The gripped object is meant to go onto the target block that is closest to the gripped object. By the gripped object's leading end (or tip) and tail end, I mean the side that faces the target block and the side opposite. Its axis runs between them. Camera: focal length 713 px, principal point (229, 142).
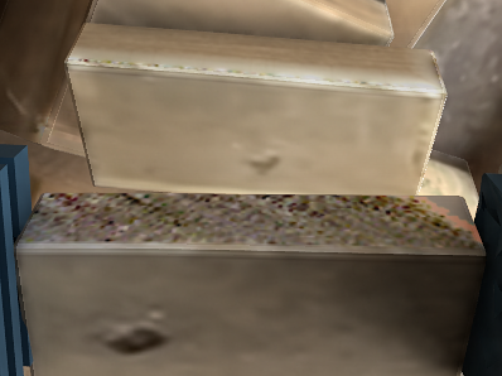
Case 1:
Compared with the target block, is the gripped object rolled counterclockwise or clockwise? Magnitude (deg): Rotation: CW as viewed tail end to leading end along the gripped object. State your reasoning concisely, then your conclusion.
Across its leading end, its midline runs from (45, 265) to (448, 278)
Matched to the target block, that would run from (44, 256) to (446, 287)
So it's rolled about 3° counterclockwise
So: 3° counterclockwise
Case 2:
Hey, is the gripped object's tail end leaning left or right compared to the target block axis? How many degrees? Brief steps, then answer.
Leading end at (243, 271)
10 mm back along its center line: (237, 334)
If it were straight, that would be at (238, 341)
The difference has a component of 1.2 px left
At about 9.49 px/mm, that's 1.2 / 9.49 = 0.1 mm
Its tail end leans asin(0.1 / 10) = 1° that way, so its leading end points right
So: 1° left
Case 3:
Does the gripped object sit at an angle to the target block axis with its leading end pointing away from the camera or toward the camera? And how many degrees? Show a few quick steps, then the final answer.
Leading end at (243, 271)
10 mm back along its center line: (237, 334)
If it were straight, that would be at (238, 341)
The difference has a component of 6.5 px toward the camera
At about 6.02 px/mm, that's 6.5 / 6.02 = 1.1 mm
Its tail end leans asin(1.1 / 10) = 6° that way, so its leading end points away from the camera
So: 6° away
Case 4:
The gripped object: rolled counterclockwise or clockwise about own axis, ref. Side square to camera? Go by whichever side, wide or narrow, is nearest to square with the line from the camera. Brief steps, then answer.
Across its leading end, its midline runs from (45, 265) to (448, 278)
Square to the camera, that would run from (44, 253) to (446, 290)
So it's rolled about 4° counterclockwise
So: Counterclockwise
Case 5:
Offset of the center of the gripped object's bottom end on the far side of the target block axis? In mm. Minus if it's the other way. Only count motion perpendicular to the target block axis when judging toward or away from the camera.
-0.6
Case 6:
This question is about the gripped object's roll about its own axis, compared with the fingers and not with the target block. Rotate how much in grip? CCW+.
-2°
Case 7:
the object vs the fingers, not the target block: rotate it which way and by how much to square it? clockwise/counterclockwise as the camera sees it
clockwise, 2°
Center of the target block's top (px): (250, 141)
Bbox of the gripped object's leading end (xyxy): [30, 183, 464, 352]
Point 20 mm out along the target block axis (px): (243, 237)
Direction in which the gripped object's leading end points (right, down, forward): [0.07, -0.51, 0.86]
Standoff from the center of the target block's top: 26.2 mm
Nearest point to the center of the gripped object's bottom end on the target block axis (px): (240, 274)
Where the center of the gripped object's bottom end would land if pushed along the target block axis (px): (252, 138)
